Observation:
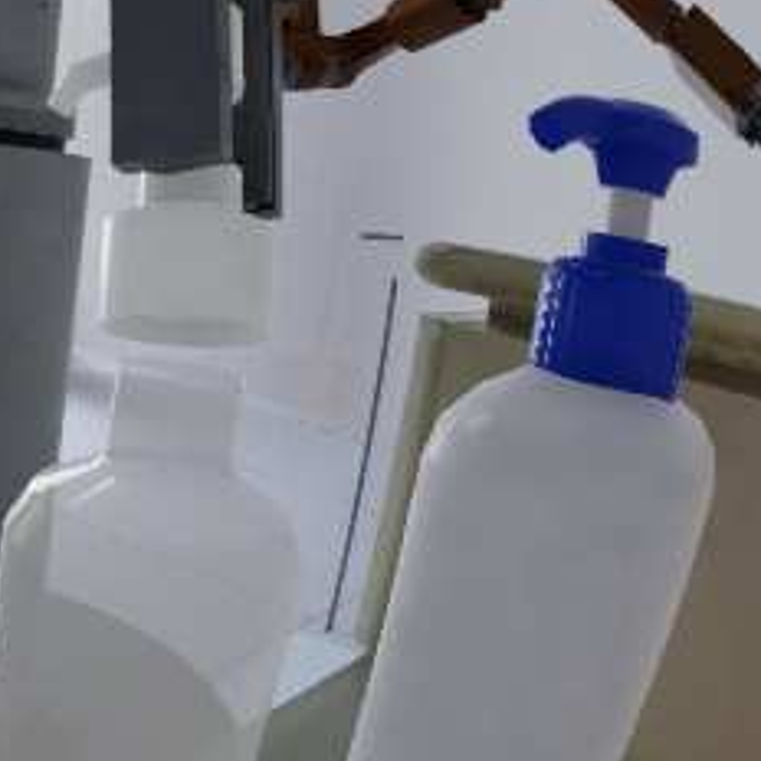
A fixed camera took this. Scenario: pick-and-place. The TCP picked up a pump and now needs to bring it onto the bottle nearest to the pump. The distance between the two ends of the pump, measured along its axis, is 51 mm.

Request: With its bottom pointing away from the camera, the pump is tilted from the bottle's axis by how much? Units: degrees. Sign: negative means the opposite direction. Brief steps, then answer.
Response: If it were straight, the pump would be seen about 82° from end-on
It's seen about 102° from end-on
Its top leans 102 - 82 = 20° away from the camera, so its bottom points toward the camera
Answer: -20
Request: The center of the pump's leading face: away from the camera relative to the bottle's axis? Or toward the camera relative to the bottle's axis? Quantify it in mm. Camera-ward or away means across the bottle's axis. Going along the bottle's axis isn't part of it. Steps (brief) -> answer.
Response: Bottom at [186, 335], bottle at [168, 462]
Gap along the axis ≈ 18.6 mm
Pushed straight on, it lands at [166, 461]
Its miss has a component of 1.0 px away from the camera
Scale that way ≈ 1.79 px/mm
Offset = 1.0 / 1.79 = 0.6 mm
Answer: Away, 0.6 mm
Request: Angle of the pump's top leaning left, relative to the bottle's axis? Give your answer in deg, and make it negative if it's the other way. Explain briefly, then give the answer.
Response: Bottom at [186, 335]
20 mm back along its center line: [187, 201]
If it were straight, that would be at [204, 194]
The difference has a component of 17.0 px left
At about 6.94 px/mm, that's 17.0 / 6.94 = 2.4 mm
Its top leans asin(2.4 / 20) = 7° that way, so its bottom points right
Answer: +7
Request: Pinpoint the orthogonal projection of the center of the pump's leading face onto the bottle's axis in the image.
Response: [188, 336]
